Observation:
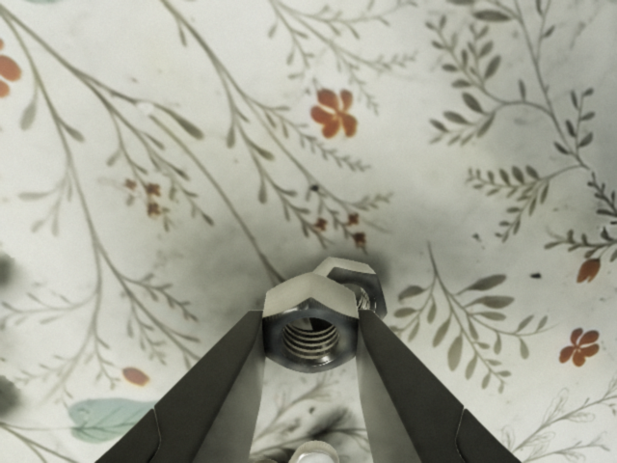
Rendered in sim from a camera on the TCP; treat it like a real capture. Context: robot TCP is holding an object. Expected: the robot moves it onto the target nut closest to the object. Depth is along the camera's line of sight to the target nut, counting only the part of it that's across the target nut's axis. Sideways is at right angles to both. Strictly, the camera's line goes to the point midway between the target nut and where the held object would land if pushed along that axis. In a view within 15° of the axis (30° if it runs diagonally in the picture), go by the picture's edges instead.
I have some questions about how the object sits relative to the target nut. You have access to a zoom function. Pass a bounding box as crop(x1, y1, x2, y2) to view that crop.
crop(190, 190, 450, 450)
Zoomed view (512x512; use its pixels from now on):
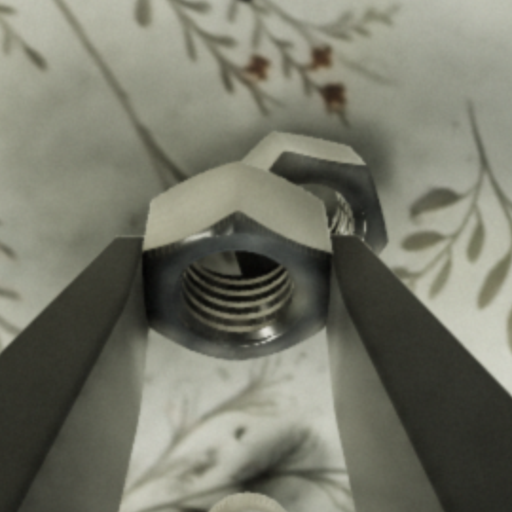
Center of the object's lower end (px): (237, 232)
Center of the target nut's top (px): (309, 233)
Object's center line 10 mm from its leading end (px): (236, 287)
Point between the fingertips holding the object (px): (229, 267)
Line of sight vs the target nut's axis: 29 deg
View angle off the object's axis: 43 deg
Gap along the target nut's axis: 4 mm
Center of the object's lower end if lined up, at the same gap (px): (316, 246)
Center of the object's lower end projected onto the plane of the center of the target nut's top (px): (233, 219)
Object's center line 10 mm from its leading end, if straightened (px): (248, 267)
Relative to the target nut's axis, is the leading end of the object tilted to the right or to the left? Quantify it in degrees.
Right, 13 deg
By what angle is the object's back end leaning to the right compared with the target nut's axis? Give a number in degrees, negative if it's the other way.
-13
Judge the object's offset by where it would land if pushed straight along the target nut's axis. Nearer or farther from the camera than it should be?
nearer
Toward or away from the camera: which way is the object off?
Toward the camera
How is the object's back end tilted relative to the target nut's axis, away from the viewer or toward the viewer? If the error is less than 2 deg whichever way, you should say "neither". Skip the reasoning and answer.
Away
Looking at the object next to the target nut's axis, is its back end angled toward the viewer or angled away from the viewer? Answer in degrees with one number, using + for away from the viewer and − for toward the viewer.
13
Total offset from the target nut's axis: 12 mm
